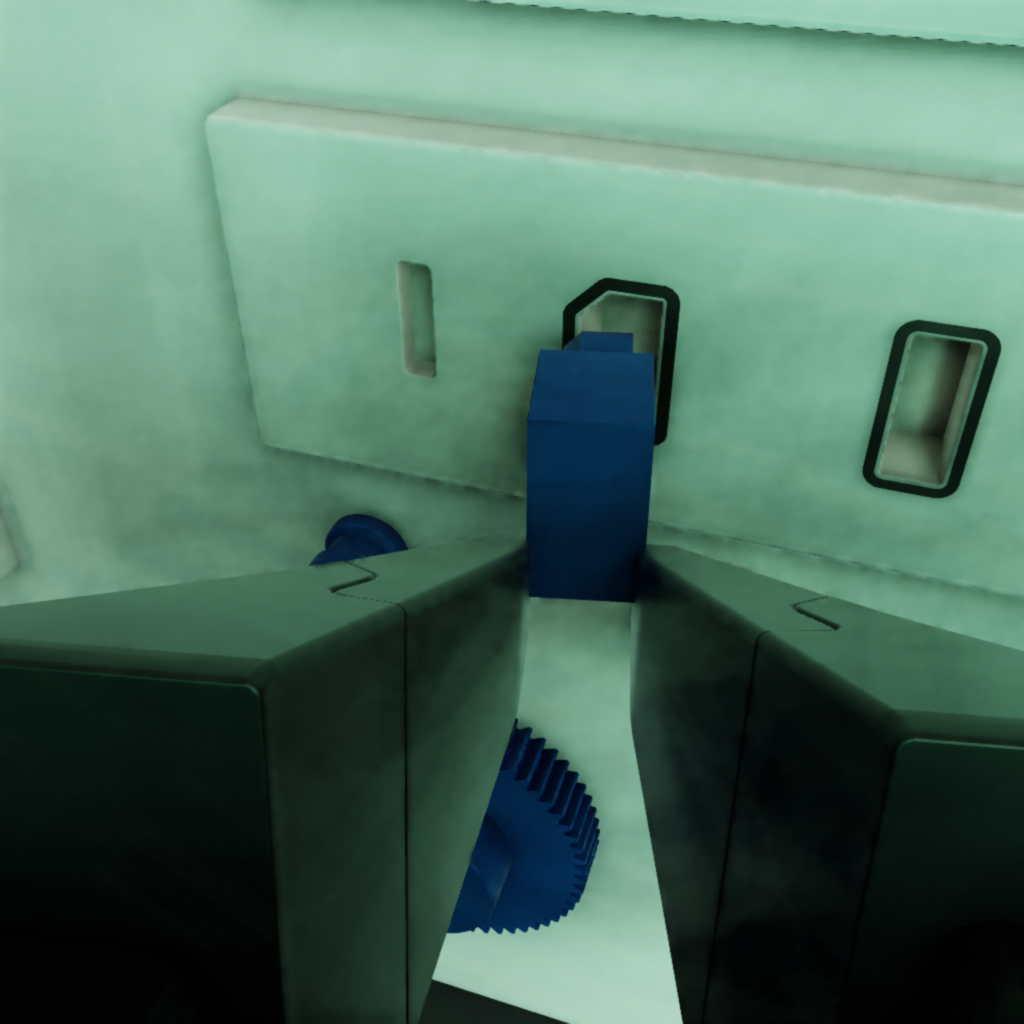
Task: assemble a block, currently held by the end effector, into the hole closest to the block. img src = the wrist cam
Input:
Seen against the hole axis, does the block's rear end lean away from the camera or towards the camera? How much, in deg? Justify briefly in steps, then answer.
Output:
Leading end at (595, 396)
20 mm back along its center line: (589, 483)
If it were straight, that would be at (546, 492)
The difference has a component of 24.0 px towards the camera
At about 7.36 px/mm, that's 24.0 / 7.36 = 3.3 mm
Its rear end leans asin(3.3 / 20) = 9° that way, so its leading end points away from the camera
Final answer: 9° towards

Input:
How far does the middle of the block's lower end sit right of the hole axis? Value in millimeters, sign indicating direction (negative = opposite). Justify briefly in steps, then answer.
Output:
Leading end at (595, 396), hole at (616, 363)
Gap along the axis ≈ 8.5 mm
Pushed straight in, it lands at (613, 361)
Its miss has a component of 3.8 px left
Scale that way ≈ 8.0 px/mm
Offset = 3.8 / 8.0 = 0.5 mm
Final answer: -0.5

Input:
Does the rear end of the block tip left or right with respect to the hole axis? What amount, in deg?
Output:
10° right

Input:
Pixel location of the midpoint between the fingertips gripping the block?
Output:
(595, 573)

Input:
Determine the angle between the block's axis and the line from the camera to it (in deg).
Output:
27

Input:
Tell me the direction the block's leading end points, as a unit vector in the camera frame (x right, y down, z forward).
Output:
[0.10, -0.54, 0.83]
